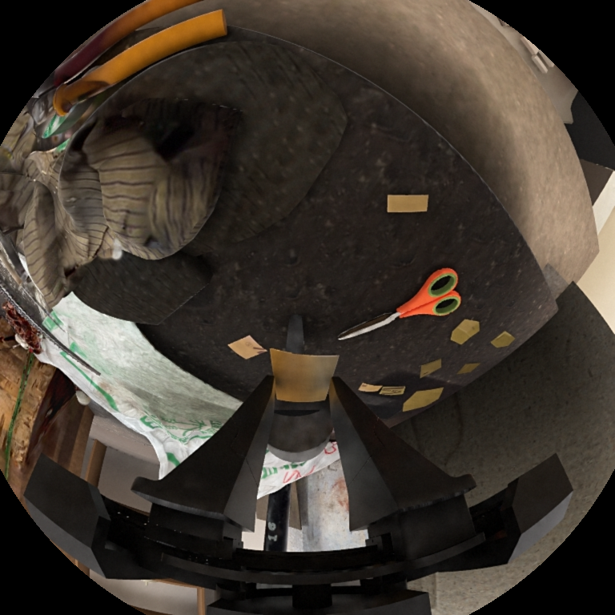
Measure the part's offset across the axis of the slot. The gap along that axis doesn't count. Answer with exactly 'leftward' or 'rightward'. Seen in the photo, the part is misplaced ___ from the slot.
rightward

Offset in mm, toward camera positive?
-3.6 mm

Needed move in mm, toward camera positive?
3.6 mm
